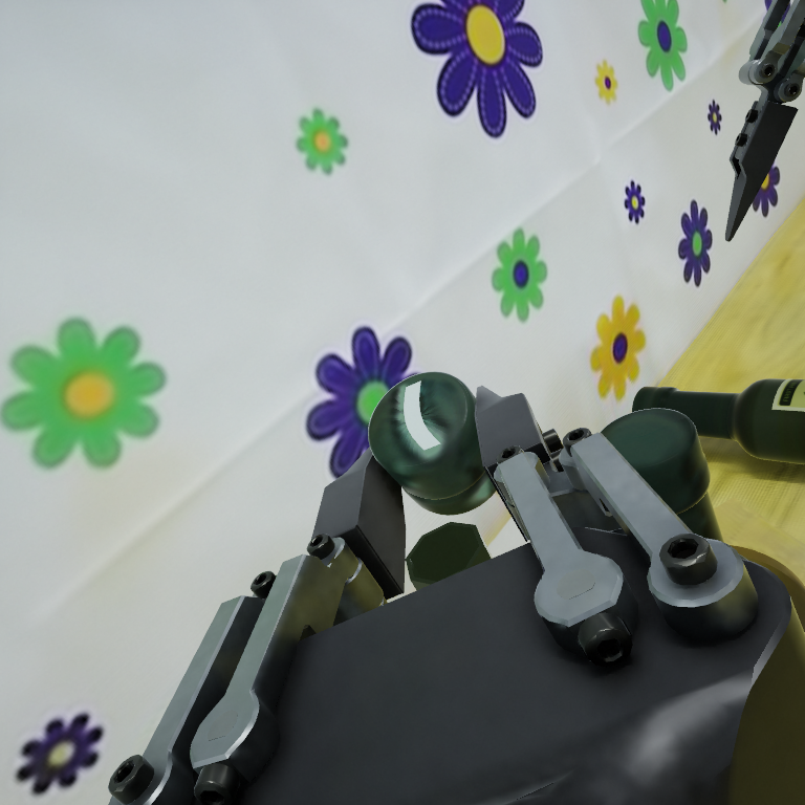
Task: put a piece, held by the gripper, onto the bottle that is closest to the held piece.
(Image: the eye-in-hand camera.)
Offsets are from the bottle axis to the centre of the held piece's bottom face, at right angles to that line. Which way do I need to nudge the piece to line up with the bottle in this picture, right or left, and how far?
Left, 16.0 mm
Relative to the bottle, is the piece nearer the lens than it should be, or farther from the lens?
Farther
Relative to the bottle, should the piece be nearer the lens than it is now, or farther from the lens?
Nearer
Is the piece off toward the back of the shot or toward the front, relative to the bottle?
Toward the back
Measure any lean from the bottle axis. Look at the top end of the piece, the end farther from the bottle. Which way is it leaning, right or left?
Left
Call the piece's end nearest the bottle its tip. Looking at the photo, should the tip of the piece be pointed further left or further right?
It should be pointed further left.
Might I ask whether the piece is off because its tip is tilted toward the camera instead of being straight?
No
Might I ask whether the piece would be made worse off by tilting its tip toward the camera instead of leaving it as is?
No
